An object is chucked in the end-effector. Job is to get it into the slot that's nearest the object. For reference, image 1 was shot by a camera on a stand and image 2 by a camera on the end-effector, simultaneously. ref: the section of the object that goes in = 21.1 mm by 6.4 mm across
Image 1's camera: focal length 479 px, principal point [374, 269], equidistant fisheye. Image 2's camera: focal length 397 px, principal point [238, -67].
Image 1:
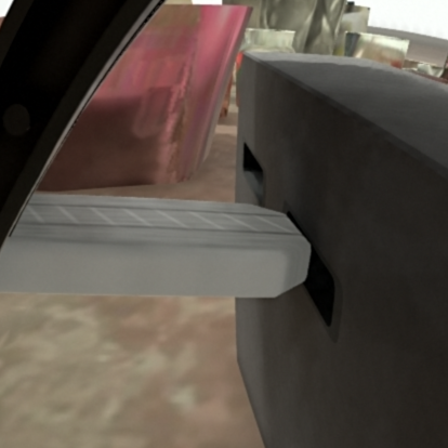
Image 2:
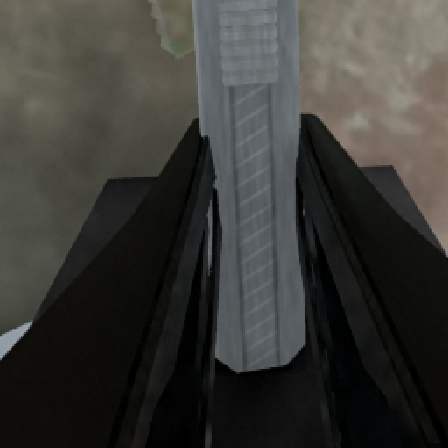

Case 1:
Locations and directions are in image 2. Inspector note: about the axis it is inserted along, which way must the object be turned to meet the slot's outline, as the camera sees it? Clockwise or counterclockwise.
clockwise

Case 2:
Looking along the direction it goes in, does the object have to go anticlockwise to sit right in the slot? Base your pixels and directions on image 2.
No

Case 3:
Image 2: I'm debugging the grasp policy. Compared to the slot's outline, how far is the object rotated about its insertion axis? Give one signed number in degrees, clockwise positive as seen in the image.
-6.1°

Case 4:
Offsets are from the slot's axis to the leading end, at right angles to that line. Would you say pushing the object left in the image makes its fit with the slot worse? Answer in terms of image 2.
No

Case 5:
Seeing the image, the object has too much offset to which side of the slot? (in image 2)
The right

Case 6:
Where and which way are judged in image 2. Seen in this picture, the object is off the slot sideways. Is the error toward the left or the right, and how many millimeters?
Toward the right, 3 mm

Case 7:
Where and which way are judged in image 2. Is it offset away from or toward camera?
Toward

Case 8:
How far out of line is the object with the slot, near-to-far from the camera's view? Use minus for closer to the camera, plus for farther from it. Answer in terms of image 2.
-1 mm

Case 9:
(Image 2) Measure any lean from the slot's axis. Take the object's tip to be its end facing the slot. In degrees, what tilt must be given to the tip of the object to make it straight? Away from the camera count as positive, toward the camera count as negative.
-7.1°

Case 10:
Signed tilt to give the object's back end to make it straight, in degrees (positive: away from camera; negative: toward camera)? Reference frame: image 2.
+7.1°

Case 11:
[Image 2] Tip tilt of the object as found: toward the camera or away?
As found, the tip is tilted 7.1° away from the camera.
